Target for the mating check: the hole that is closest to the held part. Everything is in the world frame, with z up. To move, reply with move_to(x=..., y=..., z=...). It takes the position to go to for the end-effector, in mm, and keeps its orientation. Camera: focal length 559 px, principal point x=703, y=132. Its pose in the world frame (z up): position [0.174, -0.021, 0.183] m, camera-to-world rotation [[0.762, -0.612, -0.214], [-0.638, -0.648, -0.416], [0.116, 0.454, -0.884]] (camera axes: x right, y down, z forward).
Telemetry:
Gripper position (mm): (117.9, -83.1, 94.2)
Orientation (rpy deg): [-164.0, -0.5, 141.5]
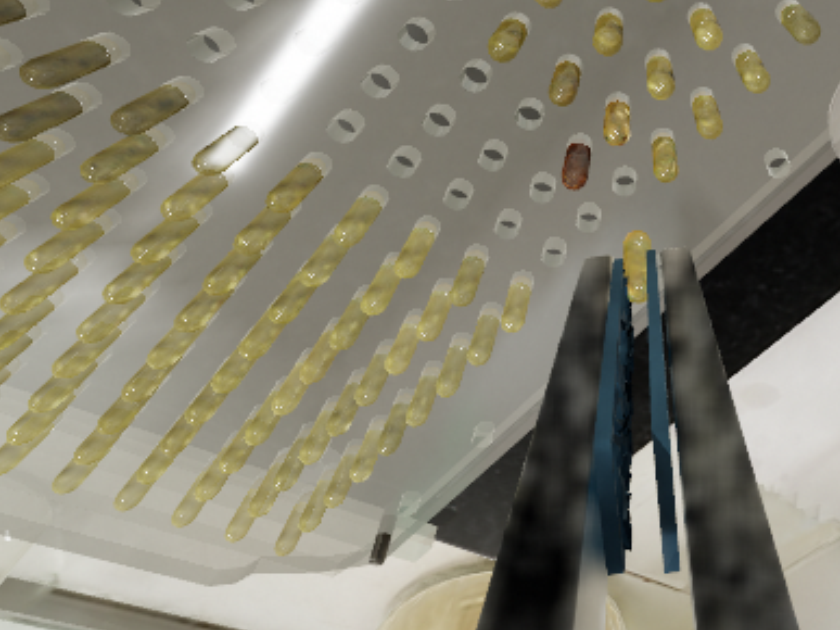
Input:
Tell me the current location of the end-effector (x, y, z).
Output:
(117.9, -83.1, 94.2)
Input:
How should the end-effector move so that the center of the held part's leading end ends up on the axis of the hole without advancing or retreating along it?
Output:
move_to(x=113.2, y=-83.7, z=94.2)
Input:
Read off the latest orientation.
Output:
[-164.0, -0.5, 141.5]
